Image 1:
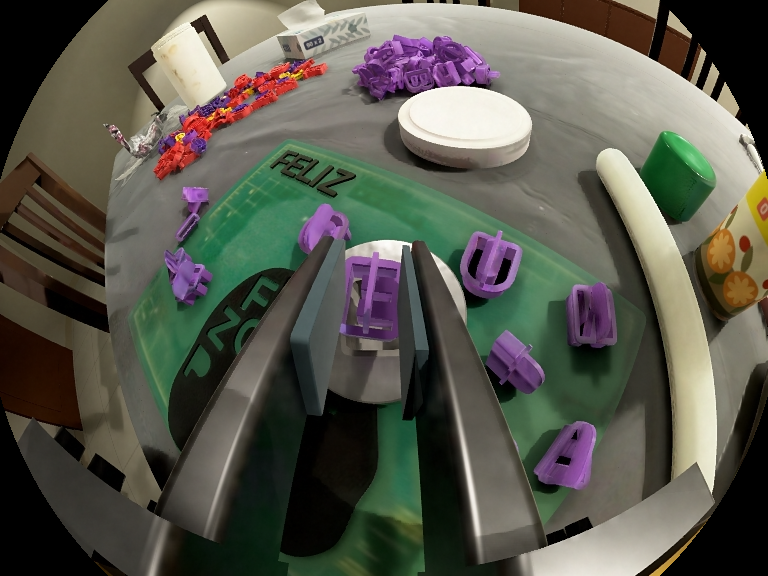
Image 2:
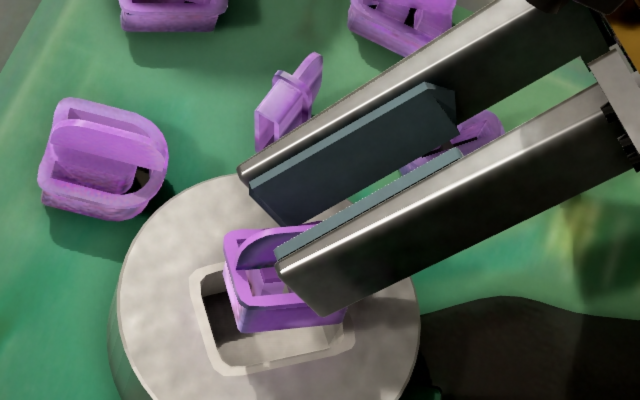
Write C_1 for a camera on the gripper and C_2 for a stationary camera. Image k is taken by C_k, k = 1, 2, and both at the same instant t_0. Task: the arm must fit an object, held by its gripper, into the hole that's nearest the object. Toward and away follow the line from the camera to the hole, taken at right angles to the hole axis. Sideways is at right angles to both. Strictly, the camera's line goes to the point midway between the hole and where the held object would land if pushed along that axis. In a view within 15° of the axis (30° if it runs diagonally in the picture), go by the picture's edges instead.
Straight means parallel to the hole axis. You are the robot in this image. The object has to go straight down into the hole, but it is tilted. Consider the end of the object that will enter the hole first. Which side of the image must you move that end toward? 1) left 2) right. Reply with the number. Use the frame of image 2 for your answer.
1

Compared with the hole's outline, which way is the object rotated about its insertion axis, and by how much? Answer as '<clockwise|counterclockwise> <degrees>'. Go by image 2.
clockwise 5

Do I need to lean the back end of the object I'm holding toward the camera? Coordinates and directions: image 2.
Yes.

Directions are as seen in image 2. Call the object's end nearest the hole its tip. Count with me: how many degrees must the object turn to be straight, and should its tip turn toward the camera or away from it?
12 degrees, away from the camera.

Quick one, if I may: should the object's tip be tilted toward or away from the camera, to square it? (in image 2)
Away

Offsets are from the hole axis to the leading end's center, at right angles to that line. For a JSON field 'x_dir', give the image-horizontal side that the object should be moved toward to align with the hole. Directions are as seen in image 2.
left

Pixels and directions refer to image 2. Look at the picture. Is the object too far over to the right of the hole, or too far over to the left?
right

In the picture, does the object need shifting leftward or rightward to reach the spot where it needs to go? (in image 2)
It needs shifting leftward.

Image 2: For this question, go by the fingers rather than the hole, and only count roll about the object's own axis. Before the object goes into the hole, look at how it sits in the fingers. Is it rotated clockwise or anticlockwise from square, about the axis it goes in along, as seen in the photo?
It's rotated clockwise from square.

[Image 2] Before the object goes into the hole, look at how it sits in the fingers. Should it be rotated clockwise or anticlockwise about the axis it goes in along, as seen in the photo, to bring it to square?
It should be rotated anticlockwise.
